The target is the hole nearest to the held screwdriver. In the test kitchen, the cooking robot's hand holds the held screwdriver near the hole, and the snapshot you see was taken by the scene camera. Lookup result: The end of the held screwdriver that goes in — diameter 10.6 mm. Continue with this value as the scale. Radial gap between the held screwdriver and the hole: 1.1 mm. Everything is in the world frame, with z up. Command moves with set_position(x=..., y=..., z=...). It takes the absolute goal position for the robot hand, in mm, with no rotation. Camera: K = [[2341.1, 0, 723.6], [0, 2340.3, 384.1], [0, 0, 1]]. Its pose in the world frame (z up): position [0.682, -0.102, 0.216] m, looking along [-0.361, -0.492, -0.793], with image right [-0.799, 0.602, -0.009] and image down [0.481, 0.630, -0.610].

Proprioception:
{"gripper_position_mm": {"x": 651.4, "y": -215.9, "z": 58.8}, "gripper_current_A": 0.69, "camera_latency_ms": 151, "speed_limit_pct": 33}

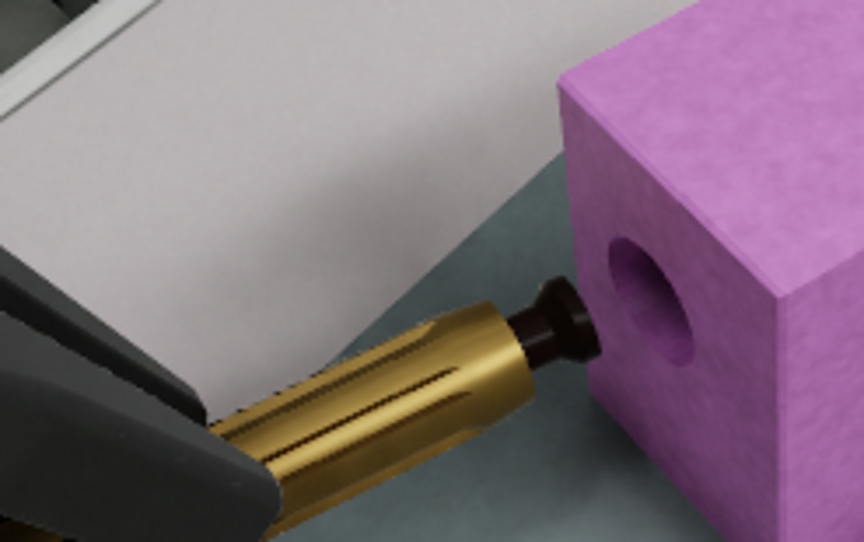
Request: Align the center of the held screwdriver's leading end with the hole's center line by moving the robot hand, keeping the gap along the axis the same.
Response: set_position(x=651.4, y=-214.3, z=57.5)
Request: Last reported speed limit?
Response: 33%
